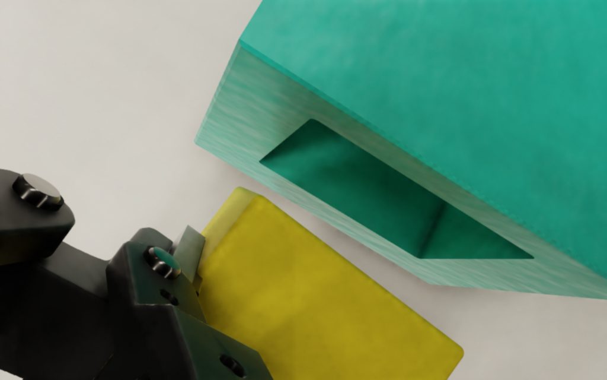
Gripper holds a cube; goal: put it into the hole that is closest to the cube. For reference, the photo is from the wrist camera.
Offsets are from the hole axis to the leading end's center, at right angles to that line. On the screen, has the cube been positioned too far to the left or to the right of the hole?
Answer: It has been positioned too far to the left.
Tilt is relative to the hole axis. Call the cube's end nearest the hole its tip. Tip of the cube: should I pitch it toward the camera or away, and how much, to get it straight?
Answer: Away, 7°
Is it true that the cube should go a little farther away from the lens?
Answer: No
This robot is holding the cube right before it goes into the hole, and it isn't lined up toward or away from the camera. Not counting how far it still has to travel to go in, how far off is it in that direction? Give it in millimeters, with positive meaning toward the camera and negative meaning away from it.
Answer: -2.3 mm
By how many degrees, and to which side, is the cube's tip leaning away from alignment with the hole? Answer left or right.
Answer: 9 degrees, right
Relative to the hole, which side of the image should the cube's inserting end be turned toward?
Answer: Left
